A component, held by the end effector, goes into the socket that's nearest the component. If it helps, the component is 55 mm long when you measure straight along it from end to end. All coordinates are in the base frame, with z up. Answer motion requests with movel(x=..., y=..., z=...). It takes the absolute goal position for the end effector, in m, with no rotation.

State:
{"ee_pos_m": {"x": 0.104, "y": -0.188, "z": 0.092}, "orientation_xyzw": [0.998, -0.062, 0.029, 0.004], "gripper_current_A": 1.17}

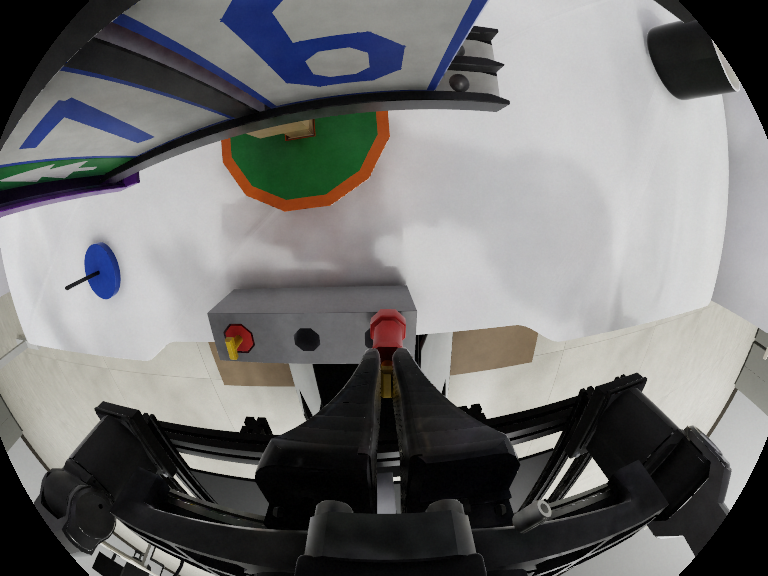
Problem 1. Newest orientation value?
[0.998, -0.062, 0.029, 0.004]

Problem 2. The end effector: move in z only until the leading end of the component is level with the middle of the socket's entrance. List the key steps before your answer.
Now at {"x": 0.104, "y": -0.188, "z": 0.092}
Move by {"x": 0.000, "y": 0.000, "z": -0.005}
x: 0.104 + 0.000 = 0.104
y: -0.188 + 0.000 = -0.188
z: 0.092 - 0.005 = 0.087
Answer: movel(x=0.104, y=-0.188, z=0.087)
